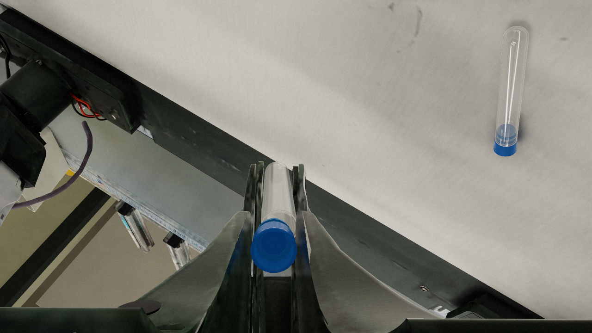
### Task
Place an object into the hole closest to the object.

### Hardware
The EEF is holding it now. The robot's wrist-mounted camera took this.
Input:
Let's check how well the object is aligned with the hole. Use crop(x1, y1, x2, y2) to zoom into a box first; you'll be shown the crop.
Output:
crop(210, 180, 310, 280)
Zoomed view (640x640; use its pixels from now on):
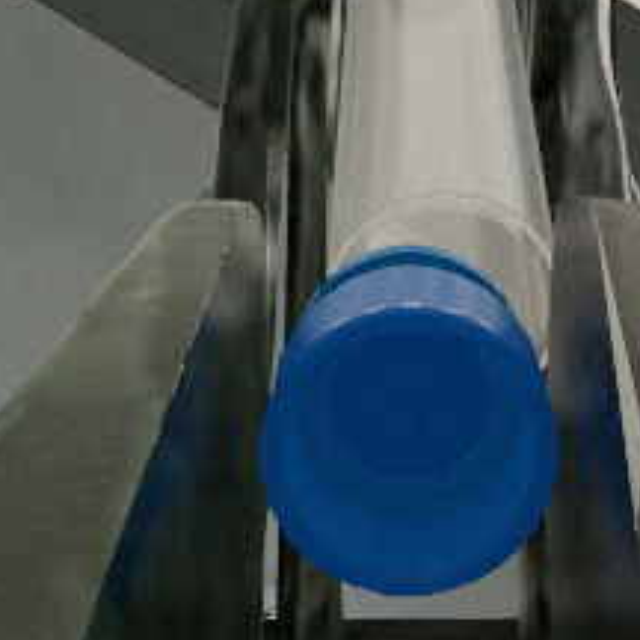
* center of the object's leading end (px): (408, 347)
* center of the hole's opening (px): (444, 307)
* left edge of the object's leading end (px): (295, 351)
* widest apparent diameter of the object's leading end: 226 px
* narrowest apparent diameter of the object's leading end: 217 px
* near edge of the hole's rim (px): (441, 198)
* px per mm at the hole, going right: 20.0
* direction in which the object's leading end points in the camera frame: [-0.05, -0.13, 0.99]
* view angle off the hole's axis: 21°
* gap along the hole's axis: 4.6 mm
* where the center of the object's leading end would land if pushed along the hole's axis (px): (408, 313)
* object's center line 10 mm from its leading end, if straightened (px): (409, 429)
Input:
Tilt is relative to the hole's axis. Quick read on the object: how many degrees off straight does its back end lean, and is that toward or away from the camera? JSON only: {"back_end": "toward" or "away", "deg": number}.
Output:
{"back_end": "toward", "deg": 6}
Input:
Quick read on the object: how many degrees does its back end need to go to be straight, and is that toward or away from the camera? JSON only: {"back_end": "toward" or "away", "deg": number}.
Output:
{"back_end": "away", "deg": 6}
